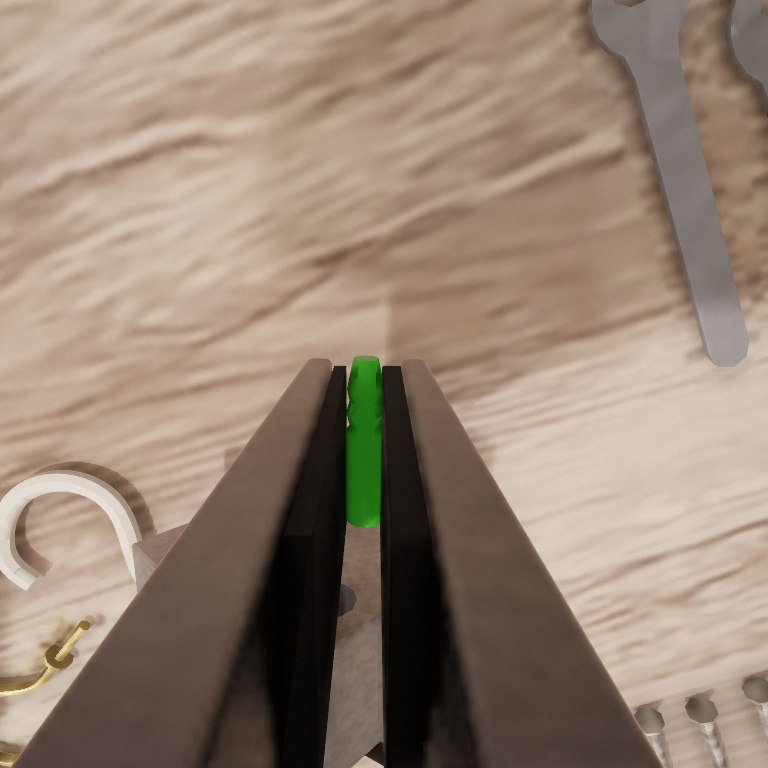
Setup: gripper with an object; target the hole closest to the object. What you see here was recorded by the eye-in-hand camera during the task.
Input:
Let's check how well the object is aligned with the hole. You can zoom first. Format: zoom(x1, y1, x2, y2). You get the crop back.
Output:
zoom(160, 290, 550, 680)
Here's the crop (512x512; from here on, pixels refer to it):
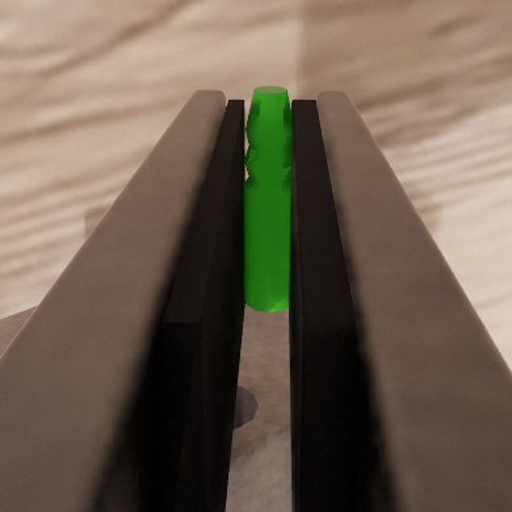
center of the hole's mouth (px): (221, 406)
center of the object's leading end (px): (269, 298)
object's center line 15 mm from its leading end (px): (269, 191)
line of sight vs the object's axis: 60°
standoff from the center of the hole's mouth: 11.5 mm
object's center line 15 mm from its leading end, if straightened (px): (270, 190)
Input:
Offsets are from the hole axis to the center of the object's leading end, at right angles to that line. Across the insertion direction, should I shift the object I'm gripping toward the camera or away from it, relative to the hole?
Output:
I should shift it toward the camera.
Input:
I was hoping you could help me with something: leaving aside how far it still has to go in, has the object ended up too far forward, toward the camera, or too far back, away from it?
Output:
back
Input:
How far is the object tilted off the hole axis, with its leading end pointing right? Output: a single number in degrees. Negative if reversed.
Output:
0
